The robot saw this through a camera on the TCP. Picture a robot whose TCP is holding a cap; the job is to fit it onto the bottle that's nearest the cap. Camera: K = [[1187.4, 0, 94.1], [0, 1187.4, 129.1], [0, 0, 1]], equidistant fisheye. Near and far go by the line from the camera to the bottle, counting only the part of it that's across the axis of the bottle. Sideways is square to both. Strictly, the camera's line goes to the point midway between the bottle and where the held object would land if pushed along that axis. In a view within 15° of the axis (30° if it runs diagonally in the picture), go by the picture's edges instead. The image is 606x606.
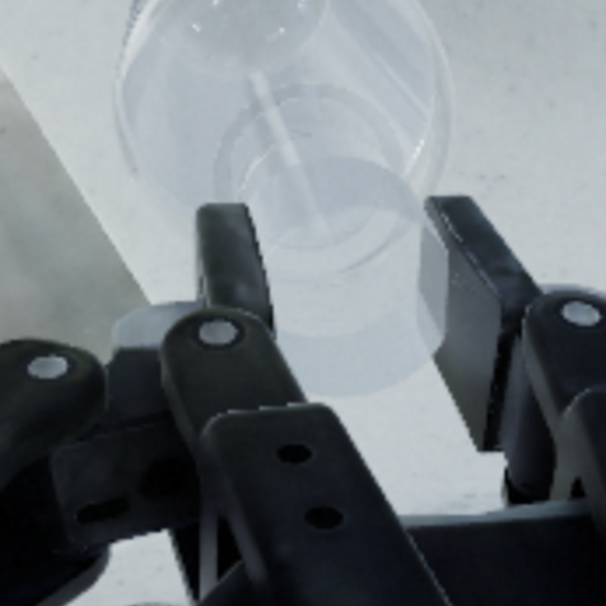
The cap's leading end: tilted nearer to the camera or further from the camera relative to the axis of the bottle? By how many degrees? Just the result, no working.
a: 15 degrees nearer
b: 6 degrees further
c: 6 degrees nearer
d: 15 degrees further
c
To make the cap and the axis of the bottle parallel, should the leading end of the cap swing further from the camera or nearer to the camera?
further
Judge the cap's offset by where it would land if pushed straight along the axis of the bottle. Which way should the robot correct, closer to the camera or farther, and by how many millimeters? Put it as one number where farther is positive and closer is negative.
-2 mm
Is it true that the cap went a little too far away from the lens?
Yes
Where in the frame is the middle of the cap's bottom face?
(331, 249)
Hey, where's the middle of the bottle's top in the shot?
(310, 180)
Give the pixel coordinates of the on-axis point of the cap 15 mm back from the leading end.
(348, 298)
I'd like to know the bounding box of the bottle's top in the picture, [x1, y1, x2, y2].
[212, 84, 405, 271]
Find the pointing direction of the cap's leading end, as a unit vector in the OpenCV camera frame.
[0.02, -0.35, 0.94]
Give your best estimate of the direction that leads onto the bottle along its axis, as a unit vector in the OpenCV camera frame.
[0.07, -0.25, 0.96]
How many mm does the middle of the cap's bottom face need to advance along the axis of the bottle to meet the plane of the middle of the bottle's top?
29 mm
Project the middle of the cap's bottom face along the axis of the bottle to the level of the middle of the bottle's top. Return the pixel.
(310, 190)
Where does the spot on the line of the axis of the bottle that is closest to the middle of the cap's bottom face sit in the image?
(330, 237)
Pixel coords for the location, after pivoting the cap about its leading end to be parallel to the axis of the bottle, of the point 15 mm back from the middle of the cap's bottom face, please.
(344, 288)
